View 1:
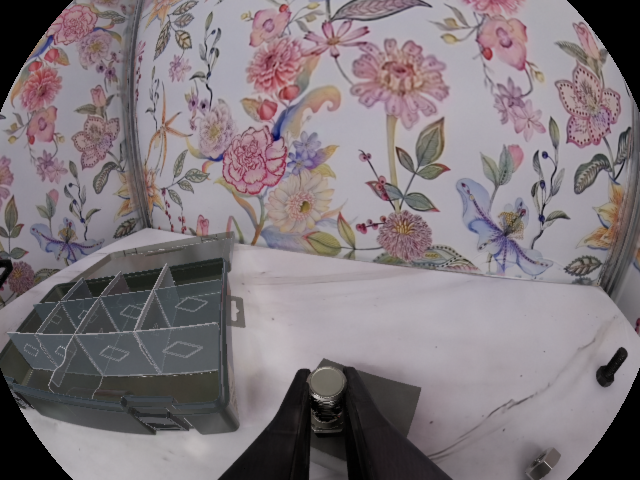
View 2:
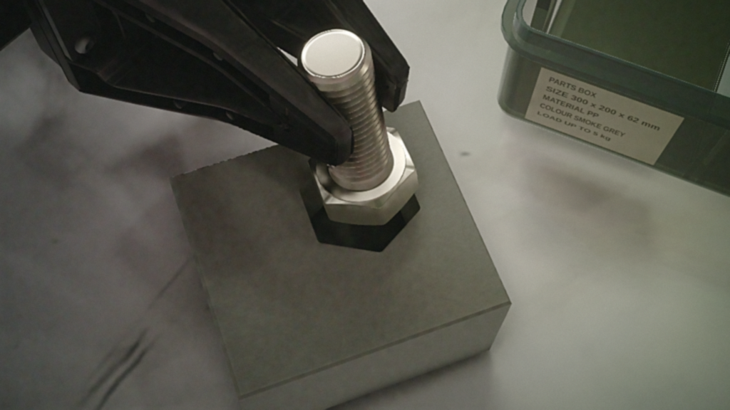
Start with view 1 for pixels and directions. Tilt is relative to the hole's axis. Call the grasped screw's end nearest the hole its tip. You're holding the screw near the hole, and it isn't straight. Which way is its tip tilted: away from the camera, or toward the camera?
away

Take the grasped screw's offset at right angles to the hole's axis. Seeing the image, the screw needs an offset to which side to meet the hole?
The right

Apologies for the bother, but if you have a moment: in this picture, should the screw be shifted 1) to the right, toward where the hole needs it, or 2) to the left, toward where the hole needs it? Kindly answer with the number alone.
1

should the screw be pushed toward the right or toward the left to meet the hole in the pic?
toward the right
